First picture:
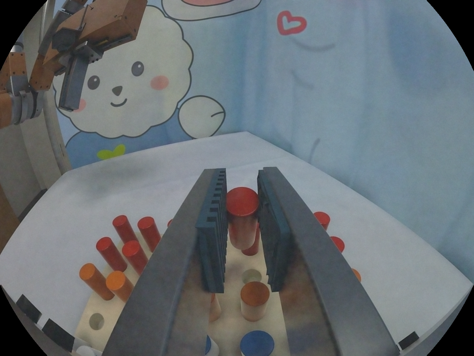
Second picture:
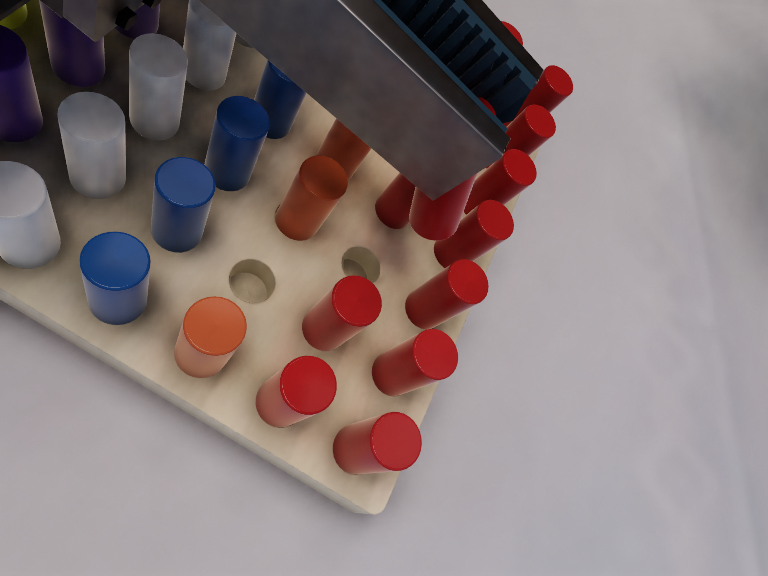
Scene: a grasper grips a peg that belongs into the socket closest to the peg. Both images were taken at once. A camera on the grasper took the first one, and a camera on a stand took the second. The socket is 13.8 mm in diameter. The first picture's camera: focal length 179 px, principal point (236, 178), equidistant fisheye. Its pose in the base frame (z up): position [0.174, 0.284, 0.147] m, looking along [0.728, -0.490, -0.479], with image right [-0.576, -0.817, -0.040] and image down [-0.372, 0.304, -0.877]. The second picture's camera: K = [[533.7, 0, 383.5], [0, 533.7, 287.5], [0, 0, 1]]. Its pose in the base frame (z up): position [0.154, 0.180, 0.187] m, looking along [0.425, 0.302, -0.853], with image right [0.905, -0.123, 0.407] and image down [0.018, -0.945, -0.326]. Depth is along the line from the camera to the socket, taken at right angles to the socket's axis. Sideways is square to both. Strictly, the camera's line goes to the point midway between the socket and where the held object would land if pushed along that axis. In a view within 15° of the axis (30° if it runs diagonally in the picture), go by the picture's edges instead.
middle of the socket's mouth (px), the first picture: (251, 277)
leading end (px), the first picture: (242, 238)
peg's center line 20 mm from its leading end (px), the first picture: (242, 223)
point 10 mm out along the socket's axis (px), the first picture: (251, 269)
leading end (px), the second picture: (433, 221)
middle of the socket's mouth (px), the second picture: (361, 265)
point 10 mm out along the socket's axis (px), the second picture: (373, 254)
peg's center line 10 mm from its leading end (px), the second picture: (439, 198)
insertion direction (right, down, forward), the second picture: [-0.41, 0.33, 0.85]
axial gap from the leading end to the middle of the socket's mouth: 34.4 mm
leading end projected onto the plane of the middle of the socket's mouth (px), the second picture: (384, 264)
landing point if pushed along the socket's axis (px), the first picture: (243, 269)

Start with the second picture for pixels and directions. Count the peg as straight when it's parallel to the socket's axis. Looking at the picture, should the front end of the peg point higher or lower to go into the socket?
higher

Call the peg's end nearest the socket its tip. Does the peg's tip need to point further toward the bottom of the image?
No

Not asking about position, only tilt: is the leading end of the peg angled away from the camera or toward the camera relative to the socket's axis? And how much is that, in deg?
6° away

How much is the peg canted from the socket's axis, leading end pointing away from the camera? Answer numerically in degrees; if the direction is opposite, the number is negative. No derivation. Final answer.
6

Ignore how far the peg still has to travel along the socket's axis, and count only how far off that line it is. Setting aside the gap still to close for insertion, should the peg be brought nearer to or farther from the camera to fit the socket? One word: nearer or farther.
nearer

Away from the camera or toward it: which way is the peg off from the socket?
away

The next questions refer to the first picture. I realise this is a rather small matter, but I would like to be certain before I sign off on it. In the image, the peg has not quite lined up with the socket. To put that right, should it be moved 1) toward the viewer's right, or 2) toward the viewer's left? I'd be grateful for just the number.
1

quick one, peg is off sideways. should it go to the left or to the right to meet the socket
to the right
